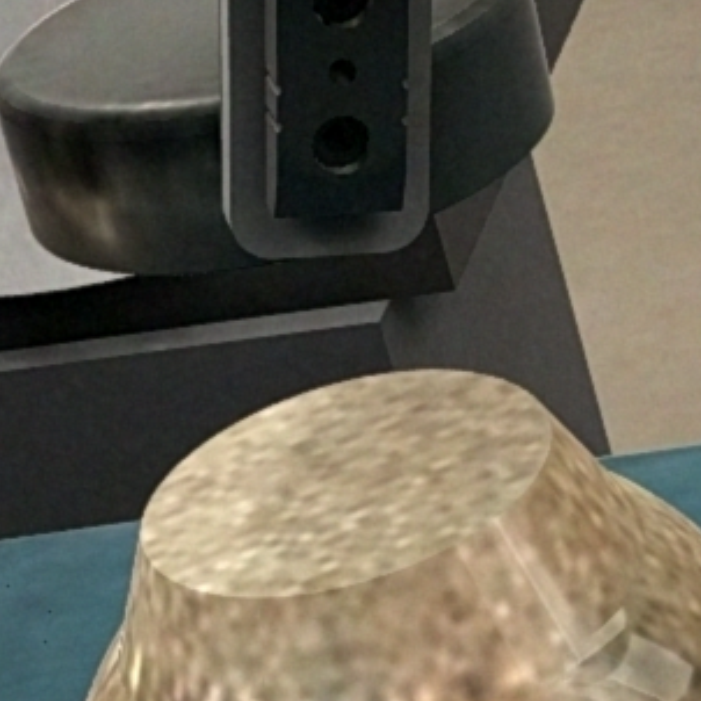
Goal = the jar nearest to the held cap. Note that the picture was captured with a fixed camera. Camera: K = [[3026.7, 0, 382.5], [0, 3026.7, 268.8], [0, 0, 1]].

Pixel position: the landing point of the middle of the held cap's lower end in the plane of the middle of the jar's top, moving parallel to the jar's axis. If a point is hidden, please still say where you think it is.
(383, 459)
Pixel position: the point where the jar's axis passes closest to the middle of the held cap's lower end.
(250, 174)
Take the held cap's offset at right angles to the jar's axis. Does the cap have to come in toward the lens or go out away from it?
in
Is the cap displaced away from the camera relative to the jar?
Yes
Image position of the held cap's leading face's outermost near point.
(323, 254)
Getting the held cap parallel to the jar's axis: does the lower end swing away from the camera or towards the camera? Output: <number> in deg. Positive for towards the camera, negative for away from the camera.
-1
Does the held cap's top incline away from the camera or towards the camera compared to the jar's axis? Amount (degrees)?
1 degree away
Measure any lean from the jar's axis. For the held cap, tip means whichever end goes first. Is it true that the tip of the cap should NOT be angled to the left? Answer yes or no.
yes
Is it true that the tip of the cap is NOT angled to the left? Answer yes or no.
no
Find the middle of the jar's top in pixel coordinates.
(344, 477)
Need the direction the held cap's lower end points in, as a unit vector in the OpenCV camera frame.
[0.21, 0.90, 0.39]
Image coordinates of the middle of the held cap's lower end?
(291, 157)
